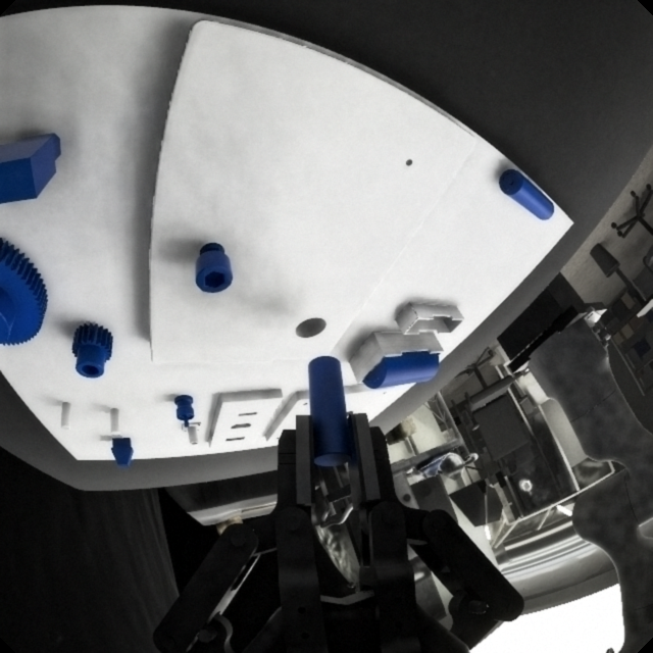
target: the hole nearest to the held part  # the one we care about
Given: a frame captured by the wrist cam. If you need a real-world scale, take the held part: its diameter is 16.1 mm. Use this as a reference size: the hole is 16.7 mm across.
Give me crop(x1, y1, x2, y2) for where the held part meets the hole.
crop(250, 280, 460, 490)
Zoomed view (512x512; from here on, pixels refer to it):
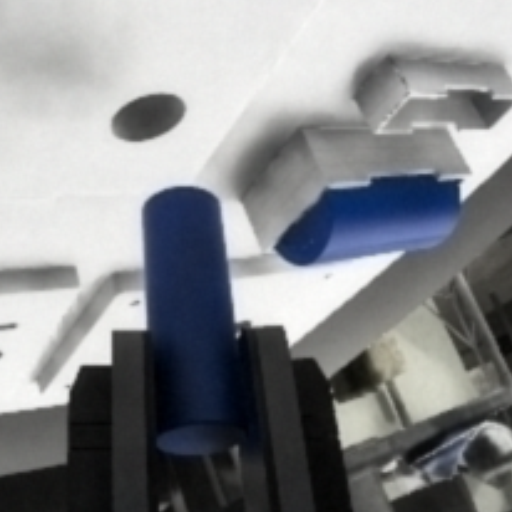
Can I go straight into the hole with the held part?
Not yet. Swing the held part's back end 12° to the right and 12° away from the viewer, pivoting on its leading end. Then slide it straight in.
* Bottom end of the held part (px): (181, 209)
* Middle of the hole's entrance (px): (148, 118)
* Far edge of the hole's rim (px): (155, 138)
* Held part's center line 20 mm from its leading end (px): (188, 294)
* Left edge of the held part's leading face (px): (142, 216)
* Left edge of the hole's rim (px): (111, 131)
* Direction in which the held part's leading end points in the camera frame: [-0.07, -0.71, 0.70]
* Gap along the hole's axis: 23.1 mm
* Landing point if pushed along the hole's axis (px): (148, 119)
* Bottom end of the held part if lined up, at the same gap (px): (181, 209)
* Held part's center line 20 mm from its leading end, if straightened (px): (213, 297)
